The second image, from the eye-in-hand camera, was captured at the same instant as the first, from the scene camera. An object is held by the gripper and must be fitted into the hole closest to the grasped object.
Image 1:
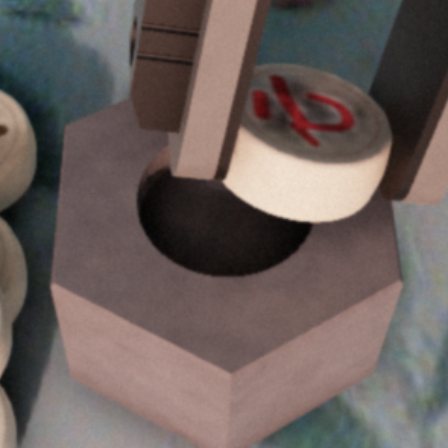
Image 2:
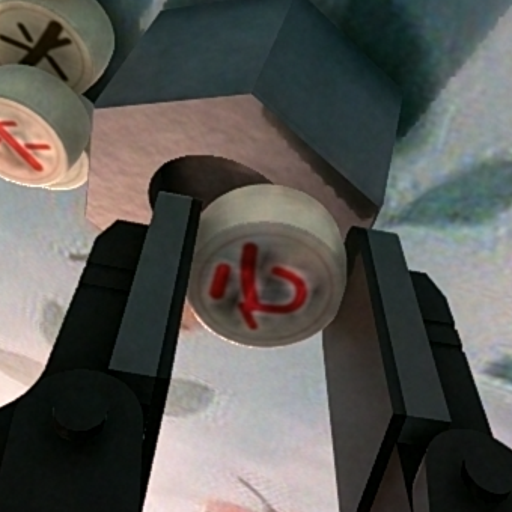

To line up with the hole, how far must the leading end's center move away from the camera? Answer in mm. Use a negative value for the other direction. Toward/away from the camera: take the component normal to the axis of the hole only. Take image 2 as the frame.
2.4
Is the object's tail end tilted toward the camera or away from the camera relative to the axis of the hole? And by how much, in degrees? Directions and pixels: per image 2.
16° toward
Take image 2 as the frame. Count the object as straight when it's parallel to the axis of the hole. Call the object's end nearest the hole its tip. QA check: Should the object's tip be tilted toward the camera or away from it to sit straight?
The tip should be tilted 16° toward the camera.
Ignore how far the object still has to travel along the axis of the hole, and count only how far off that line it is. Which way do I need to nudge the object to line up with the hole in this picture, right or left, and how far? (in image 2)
Left, 9.0 mm
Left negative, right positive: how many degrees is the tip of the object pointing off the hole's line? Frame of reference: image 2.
-10°
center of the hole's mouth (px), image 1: (227, 198)
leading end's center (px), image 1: (291, 167)
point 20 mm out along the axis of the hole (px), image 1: (231, 111)
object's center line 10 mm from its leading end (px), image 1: (309, 111)
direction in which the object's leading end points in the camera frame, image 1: [-0.24, 0.77, 0.60]
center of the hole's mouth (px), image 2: (220, 212)
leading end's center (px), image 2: (265, 246)
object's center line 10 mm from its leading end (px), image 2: (265, 288)
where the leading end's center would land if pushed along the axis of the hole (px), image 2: (273, 223)
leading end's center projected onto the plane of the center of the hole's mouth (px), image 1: (288, 187)
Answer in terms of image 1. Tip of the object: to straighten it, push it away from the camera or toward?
Away
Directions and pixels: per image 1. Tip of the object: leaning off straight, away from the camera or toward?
Toward
